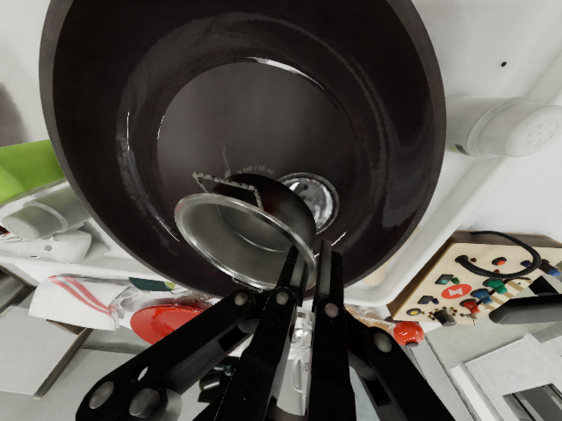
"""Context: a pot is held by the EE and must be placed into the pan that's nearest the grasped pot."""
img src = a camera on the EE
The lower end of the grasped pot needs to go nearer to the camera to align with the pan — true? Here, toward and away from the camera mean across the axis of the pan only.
No
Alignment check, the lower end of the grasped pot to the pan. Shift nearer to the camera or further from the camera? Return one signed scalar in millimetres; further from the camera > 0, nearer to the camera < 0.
7.4
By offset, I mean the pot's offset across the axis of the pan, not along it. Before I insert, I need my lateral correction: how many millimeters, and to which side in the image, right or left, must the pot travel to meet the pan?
15.4 mm, left
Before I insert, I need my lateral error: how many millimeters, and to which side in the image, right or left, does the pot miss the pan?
15.4 mm, right
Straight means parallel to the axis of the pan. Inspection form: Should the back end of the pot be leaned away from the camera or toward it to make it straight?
The back end should be leaned 17° toward the camera.
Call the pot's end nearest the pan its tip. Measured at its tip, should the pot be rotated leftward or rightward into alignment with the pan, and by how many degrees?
Leftward, 12°
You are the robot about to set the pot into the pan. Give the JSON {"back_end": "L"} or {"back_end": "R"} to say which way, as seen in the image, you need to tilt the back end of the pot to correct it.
{"back_end": "R"}
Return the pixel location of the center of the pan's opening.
(247, 210)
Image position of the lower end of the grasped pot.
(264, 218)
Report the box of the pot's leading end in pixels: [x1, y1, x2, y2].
[217, 172, 315, 250]
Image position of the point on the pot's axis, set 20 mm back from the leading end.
(253, 237)
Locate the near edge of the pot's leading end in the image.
(275, 178)
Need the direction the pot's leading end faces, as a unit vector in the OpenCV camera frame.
[0.33, -0.66, 0.67]
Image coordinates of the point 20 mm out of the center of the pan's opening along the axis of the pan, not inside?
(242, 223)
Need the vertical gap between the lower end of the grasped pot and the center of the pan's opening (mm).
15.2 mm
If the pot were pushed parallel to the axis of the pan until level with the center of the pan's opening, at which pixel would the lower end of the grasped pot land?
(266, 209)
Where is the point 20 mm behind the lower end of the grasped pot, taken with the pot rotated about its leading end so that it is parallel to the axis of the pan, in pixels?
(260, 234)
